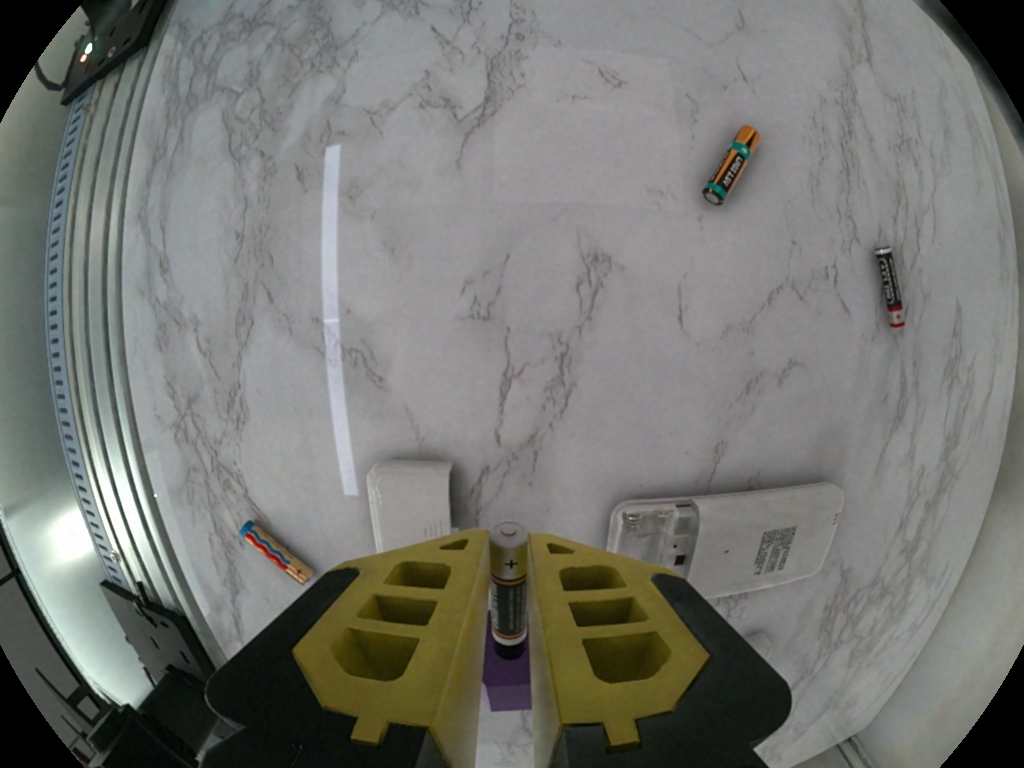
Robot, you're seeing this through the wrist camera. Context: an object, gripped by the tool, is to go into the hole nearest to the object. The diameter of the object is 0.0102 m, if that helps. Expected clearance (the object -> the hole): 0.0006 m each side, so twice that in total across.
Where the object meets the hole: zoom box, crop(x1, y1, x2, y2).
crop(400, 540, 600, 740)
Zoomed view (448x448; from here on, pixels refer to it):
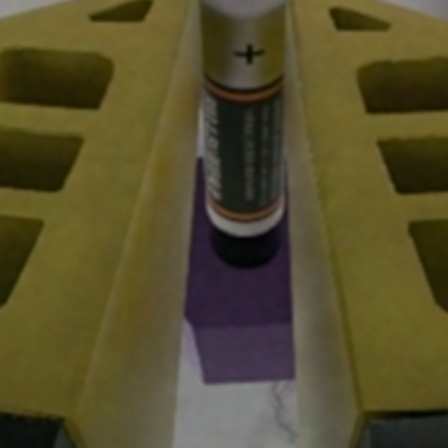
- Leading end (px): (245, 207)
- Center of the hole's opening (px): (246, 236)
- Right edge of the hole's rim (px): (282, 236)
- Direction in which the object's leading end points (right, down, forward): [0.00, 0.93, 0.36]
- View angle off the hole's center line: 20°
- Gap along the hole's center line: 21.1 mm
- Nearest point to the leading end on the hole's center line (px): (245, 186)
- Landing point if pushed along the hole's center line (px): (245, 256)
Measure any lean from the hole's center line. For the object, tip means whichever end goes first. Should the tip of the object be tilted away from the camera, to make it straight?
Yes
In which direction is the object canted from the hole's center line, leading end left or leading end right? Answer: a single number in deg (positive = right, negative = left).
0
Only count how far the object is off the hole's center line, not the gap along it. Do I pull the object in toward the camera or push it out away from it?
Push it out away from the camera, 3.4 mm.
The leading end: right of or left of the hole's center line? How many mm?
Left, 0.1 mm
